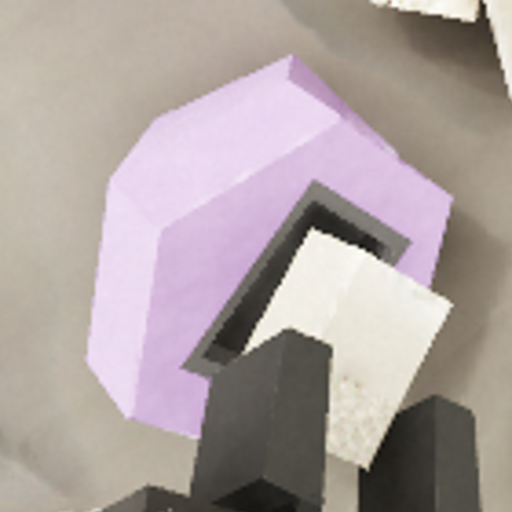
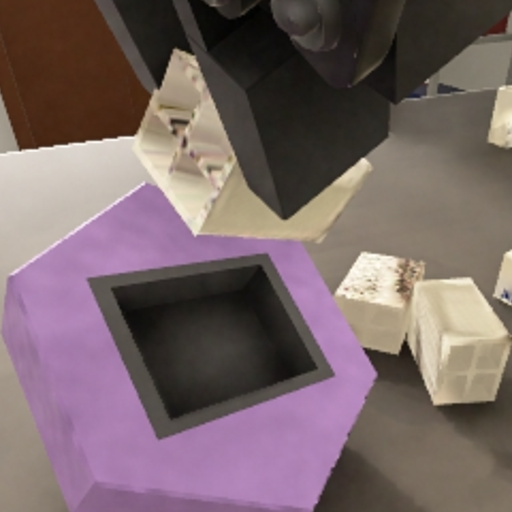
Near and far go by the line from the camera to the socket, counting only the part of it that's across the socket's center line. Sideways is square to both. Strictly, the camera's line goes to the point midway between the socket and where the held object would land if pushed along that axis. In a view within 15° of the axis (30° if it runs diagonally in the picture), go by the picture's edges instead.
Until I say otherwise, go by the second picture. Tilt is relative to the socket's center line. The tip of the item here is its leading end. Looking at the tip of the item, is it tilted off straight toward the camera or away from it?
Toward

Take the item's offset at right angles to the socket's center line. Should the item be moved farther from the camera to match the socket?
No

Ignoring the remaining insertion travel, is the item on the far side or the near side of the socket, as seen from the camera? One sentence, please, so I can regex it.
It is on the far side.

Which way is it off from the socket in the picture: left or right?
Left

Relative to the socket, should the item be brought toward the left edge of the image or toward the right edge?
It should be brought toward the right edge.

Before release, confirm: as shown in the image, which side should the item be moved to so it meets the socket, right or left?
Right
